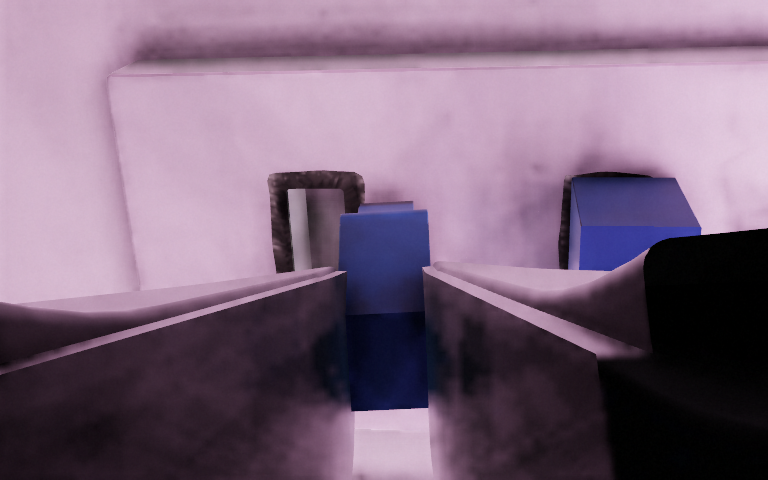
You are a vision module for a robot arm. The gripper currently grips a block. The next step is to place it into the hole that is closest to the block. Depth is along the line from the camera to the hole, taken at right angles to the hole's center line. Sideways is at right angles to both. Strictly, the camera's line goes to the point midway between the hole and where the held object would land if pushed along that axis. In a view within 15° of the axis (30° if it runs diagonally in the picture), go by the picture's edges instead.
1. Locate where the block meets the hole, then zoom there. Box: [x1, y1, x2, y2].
[160, 50, 590, 480]
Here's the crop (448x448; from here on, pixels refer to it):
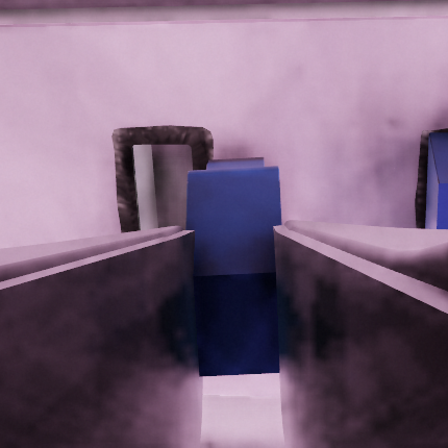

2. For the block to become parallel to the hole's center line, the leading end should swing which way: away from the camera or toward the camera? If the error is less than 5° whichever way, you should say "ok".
toward

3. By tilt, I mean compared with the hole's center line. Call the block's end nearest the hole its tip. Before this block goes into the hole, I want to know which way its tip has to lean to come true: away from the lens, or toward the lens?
Toward the lens

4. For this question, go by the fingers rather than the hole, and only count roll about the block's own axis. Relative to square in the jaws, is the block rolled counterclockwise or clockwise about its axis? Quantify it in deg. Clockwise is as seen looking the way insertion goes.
counterclockwise, 1°

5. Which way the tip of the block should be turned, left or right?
It should be turned to the right.

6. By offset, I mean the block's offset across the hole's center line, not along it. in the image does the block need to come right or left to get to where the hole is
left

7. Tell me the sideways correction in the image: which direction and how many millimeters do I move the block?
Left, 8.8 mm

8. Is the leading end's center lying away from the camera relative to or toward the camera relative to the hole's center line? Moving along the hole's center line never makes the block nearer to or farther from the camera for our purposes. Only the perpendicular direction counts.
toward

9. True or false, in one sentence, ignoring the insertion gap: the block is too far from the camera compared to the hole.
False, it is not too far from the camera.
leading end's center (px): (240, 235)
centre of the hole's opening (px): (167, 219)
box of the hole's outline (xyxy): [130, 143, 201, 290]
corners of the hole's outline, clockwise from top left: (130, 144), (191, 143), (201, 290), (143, 289)
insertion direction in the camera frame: [0.13, -0.38, 0.92]
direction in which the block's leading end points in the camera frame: [0.02, -0.26, 0.96]
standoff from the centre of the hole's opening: 4.2 mm
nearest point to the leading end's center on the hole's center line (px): (160, 233)
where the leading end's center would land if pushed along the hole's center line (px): (244, 221)
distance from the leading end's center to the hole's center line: 9.5 mm
